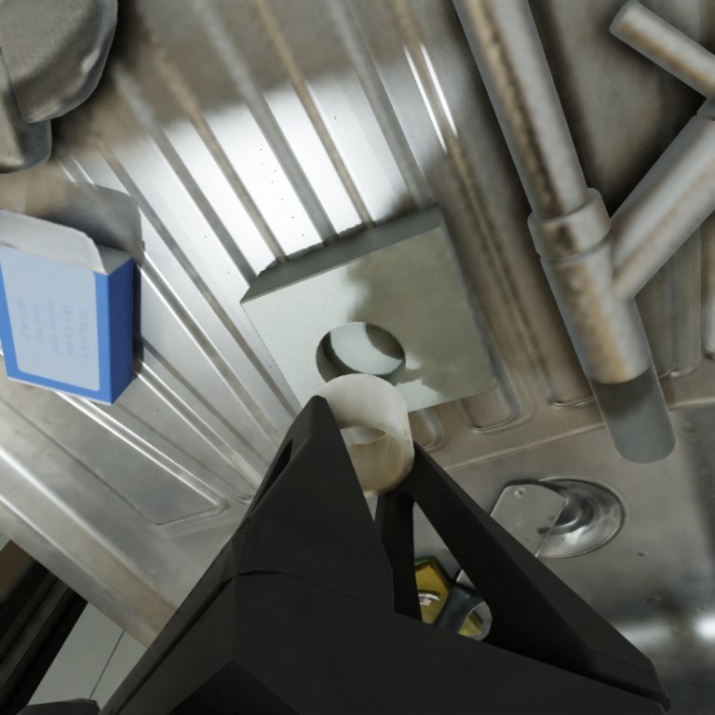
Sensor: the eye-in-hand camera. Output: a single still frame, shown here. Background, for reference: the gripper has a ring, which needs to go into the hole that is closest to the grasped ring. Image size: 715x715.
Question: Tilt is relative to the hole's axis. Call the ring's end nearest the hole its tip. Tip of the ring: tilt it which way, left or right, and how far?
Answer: 7.7° to the right
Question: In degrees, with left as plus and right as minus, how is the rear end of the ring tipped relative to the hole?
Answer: -7.7°
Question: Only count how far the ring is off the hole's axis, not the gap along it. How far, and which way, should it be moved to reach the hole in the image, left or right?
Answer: 1.8 mm left
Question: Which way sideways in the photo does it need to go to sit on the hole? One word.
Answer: left
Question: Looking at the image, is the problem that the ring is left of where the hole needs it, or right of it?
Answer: It's right of it.
